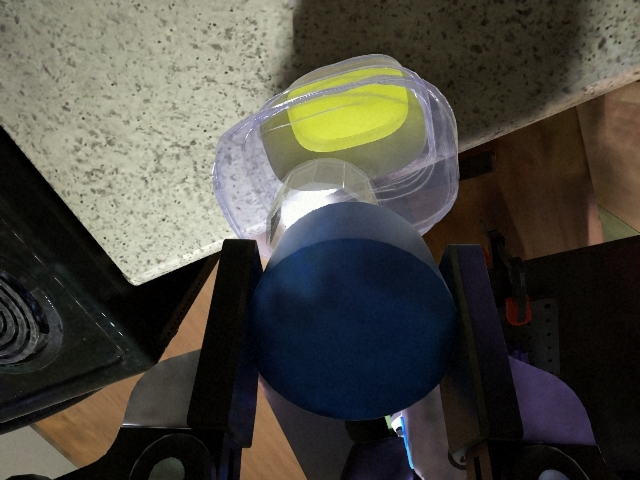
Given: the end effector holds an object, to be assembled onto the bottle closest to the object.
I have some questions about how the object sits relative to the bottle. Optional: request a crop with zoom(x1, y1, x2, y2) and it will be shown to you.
zoom(200, 150, 480, 430)
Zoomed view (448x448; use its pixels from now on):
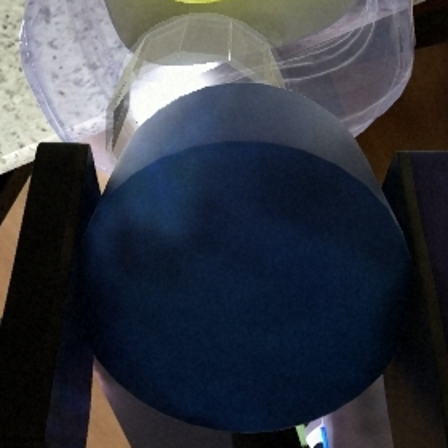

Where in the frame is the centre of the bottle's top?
(196, 139)

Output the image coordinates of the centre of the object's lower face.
(240, 206)

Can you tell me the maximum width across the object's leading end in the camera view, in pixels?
260 px

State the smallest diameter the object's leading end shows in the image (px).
234 px

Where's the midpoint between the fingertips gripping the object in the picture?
(238, 176)

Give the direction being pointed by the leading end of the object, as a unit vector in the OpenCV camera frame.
[0.06, -0.36, 0.93]

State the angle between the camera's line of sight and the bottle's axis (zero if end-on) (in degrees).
28 degrees

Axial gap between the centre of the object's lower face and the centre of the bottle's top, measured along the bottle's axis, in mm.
22.7 mm

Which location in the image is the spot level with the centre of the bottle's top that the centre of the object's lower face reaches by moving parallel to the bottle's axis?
(240, 141)

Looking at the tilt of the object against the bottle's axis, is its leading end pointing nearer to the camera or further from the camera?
further

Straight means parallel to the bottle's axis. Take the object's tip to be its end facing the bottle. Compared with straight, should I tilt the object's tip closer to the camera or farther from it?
Closer to the camera.
